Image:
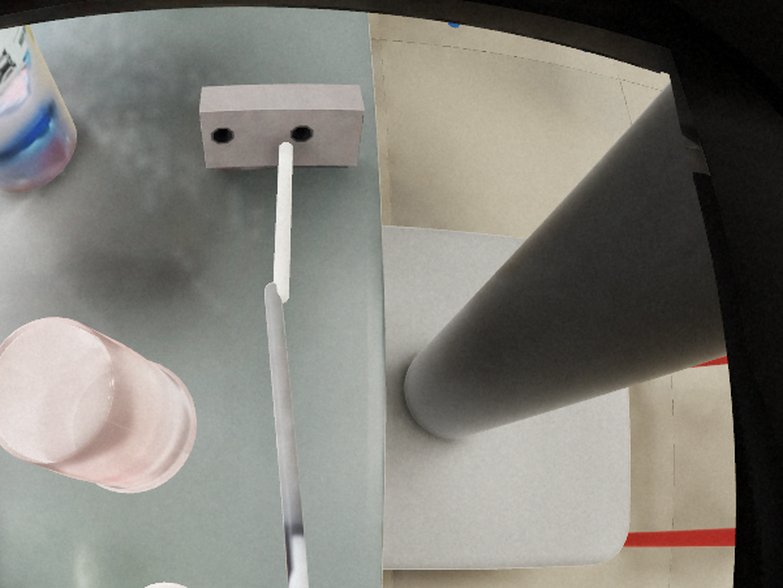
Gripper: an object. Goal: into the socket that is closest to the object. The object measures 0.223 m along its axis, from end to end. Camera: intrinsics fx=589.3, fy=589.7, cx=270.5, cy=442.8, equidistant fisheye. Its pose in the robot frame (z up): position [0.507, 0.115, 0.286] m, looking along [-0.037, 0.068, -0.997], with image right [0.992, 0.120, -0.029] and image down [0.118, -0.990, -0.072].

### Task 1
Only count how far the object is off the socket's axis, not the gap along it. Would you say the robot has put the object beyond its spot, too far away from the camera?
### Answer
Yes

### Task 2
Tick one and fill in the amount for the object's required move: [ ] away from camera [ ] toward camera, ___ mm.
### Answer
Toward camera, 3.5 mm

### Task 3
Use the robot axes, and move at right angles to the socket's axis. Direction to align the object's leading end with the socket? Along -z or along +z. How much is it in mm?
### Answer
+z, 3.7 mm

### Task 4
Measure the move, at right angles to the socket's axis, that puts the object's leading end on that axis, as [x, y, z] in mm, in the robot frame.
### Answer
[7.2, 2.3, 3.7]

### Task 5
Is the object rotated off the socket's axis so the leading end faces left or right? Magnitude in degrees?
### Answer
left, 1°

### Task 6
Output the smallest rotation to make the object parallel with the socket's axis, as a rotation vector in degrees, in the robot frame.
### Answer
[1, 0, 0]

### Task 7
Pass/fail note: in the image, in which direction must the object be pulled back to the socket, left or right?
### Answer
Right

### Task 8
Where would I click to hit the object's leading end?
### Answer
(285, 144)

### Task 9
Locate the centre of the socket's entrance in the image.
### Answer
(301, 133)

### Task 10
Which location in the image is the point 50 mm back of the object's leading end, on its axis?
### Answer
(290, 219)

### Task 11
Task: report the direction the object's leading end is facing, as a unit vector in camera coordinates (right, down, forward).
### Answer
[-0.03, -0.92, 0.39]

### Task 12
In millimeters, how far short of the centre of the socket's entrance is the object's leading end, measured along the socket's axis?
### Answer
2.9 mm

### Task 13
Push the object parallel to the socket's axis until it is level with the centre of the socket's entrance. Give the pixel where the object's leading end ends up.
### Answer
(285, 140)
